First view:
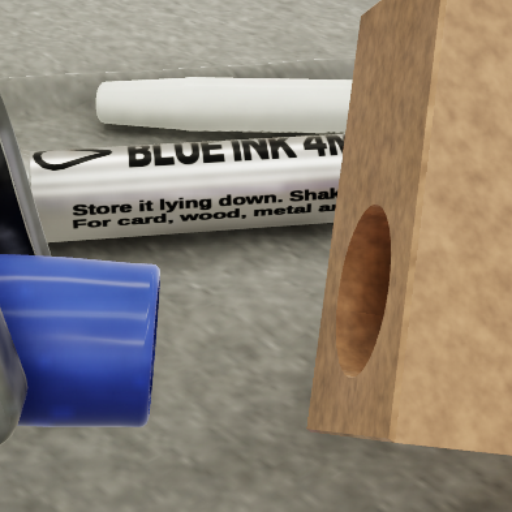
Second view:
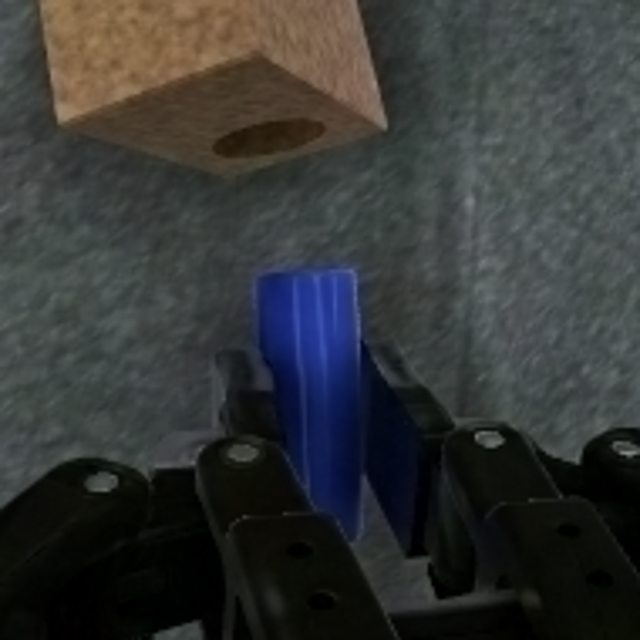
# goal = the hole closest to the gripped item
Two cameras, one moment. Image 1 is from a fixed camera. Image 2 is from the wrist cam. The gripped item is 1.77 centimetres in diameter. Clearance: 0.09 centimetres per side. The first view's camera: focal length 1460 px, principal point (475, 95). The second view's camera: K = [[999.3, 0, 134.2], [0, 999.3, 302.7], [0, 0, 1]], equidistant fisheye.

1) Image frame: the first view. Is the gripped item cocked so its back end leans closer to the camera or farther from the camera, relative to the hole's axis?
Farther
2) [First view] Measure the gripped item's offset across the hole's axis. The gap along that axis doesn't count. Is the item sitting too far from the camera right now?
Yes
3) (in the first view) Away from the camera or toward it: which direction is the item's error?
Away from the camera.
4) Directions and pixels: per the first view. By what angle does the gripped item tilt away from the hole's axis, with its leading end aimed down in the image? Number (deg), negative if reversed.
-5
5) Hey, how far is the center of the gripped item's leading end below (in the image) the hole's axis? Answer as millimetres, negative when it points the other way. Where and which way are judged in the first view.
8.9
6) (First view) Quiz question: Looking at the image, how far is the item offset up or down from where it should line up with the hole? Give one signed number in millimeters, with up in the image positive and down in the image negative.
-8.9 mm
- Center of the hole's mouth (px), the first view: (362, 290)
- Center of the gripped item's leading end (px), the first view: (154, 345)
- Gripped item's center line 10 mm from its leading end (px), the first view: (57, 341)
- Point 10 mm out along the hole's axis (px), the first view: (275, 277)
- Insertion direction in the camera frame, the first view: [0.93, 0.18, 0.33]
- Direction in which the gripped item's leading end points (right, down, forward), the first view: [0.98, 0.07, 0.18]
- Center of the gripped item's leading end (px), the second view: (304, 271)
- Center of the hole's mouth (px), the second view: (269, 139)
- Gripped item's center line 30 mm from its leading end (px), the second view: (312, 446)
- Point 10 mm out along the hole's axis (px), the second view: (280, 196)
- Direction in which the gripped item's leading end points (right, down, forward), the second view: [-0.05, -1.00, -0.02]
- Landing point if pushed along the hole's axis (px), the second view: (280, 150)
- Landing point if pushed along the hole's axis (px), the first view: (347, 369)
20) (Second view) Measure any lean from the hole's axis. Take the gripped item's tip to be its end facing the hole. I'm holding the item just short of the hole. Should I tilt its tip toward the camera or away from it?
Away from the camera.
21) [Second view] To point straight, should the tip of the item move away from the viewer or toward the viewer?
away
